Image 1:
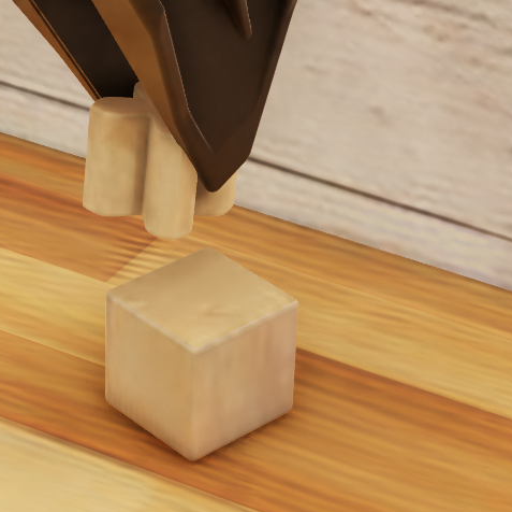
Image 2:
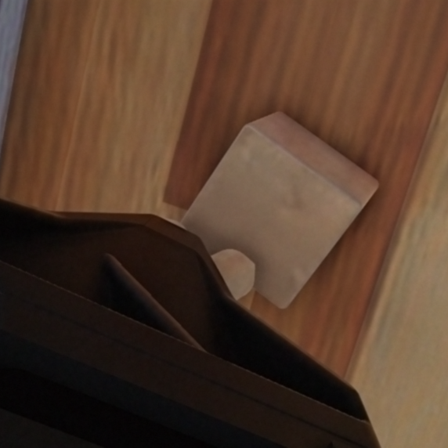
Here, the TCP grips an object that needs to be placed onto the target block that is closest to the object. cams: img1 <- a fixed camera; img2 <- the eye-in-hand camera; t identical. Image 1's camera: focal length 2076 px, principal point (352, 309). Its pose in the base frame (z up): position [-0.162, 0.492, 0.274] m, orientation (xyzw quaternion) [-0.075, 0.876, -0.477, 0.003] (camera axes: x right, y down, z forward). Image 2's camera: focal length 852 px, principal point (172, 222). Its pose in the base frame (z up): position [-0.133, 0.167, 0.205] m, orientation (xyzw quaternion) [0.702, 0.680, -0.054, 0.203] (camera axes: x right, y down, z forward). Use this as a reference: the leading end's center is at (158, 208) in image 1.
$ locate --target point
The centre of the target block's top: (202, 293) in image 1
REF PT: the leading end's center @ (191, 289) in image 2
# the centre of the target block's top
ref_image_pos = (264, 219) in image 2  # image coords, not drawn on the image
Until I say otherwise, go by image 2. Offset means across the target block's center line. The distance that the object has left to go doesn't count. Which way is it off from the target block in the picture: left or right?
Left

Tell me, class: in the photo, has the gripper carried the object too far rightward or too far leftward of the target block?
It has carried it too far leftward.

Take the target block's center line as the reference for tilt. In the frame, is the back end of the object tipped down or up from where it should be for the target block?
up

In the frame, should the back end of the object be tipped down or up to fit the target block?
down

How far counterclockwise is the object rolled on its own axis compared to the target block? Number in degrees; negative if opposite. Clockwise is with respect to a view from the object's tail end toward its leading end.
16

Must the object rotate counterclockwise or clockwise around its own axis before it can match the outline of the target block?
Clockwise

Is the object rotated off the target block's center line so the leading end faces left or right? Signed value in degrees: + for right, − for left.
6

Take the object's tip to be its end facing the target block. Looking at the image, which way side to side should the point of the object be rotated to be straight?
Left

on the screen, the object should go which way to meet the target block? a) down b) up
b

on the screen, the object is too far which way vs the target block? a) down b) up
a
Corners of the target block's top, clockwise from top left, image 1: (102, 288), (208, 242), (301, 298), (195, 349)
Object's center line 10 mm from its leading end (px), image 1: (162, 166)
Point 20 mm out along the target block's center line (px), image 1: (205, 213)
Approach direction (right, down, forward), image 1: [-0.07, 0.84, 0.54]
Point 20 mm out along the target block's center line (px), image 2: (238, 240)
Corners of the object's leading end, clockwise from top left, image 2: (157, 210), (263, 259), (225, 368), (125, 316)
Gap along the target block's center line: 11.8 mm
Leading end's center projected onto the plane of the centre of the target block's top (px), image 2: (208, 274)
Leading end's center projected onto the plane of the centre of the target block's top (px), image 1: (157, 254)
